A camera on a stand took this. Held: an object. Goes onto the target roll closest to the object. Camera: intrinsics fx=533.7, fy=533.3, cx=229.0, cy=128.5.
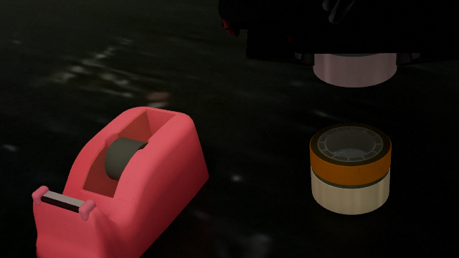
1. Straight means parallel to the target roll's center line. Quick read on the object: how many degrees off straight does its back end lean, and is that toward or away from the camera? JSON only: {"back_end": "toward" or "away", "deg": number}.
{"back_end": "toward", "deg": 2}

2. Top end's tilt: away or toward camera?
toward

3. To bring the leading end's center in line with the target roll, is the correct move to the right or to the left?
Left

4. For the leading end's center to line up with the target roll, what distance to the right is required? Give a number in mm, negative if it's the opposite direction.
-2.3

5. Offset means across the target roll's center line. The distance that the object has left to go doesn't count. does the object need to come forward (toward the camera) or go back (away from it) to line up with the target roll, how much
forward, 25.6 mm

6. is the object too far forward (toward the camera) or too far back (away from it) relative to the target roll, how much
too far back, 25.6 mm

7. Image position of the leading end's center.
[354, 67]

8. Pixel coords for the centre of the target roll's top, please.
[349, 143]

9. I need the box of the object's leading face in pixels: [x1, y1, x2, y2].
[313, 50, 396, 87]

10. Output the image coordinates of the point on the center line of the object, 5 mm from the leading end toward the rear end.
[354, 59]

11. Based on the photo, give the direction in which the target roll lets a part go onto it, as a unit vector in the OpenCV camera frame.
[0.12, 0.85, 0.52]

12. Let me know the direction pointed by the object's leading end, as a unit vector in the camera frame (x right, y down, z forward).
[0.11, 0.83, 0.55]

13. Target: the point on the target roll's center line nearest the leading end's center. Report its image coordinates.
[349, 90]

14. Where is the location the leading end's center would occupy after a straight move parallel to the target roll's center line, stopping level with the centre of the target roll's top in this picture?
[354, 118]
